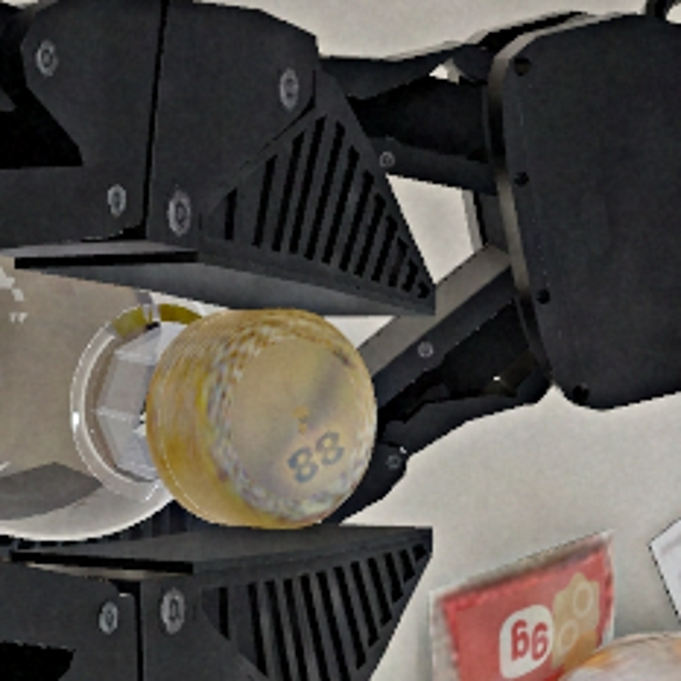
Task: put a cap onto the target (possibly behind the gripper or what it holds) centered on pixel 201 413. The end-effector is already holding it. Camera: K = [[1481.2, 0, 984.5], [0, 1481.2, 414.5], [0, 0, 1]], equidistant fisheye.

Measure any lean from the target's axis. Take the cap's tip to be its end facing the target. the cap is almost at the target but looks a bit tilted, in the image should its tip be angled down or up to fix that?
its tip should be angled up.
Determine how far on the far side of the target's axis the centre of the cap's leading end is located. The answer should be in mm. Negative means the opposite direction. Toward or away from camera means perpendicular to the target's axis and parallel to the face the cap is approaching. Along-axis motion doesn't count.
-2.4
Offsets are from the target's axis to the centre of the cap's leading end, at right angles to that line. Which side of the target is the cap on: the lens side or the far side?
the lens side
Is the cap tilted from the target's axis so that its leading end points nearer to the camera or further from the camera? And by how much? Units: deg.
nearer, 1°
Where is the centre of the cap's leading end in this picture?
(233, 417)
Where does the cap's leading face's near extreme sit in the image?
(144, 399)
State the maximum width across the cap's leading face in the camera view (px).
214 px
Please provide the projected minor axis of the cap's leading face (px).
173 px
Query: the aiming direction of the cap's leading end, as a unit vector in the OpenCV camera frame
[-0.88, -0.01, 0.48]
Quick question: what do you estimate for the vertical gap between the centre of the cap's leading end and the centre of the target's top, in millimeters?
13.6 mm
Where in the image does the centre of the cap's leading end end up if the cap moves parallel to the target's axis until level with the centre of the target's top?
(189, 408)
